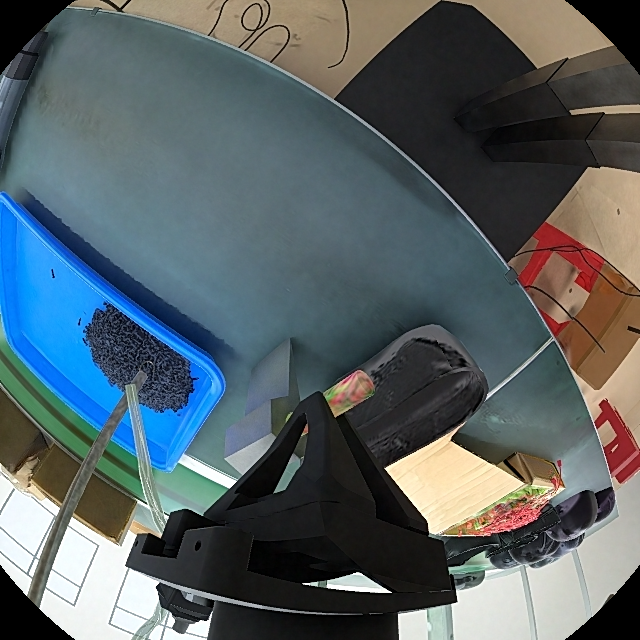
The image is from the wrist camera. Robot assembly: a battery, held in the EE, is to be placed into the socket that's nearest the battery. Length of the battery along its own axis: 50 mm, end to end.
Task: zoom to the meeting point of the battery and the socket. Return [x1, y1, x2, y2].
[230, 360, 360, 490]
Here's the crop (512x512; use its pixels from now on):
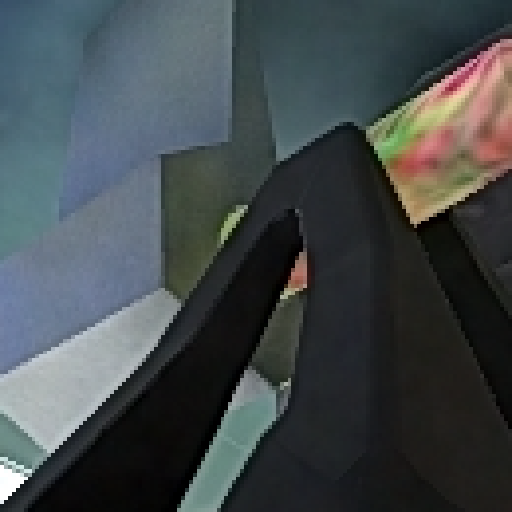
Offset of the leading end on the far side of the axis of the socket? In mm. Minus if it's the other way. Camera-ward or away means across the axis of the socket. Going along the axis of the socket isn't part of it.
-4.4
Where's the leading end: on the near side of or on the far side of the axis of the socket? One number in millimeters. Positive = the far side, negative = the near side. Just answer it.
-4.4
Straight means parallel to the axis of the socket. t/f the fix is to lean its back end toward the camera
true
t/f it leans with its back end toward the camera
false
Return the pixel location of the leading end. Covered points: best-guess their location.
(252, 260)
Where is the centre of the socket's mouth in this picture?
(262, 255)
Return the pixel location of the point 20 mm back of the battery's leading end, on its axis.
(357, 198)
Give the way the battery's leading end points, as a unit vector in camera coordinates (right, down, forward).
[-0.73, 0.59, 0.35]
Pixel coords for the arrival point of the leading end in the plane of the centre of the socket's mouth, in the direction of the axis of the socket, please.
(245, 264)
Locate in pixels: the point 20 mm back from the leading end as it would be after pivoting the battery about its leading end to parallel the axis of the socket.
(353, 200)
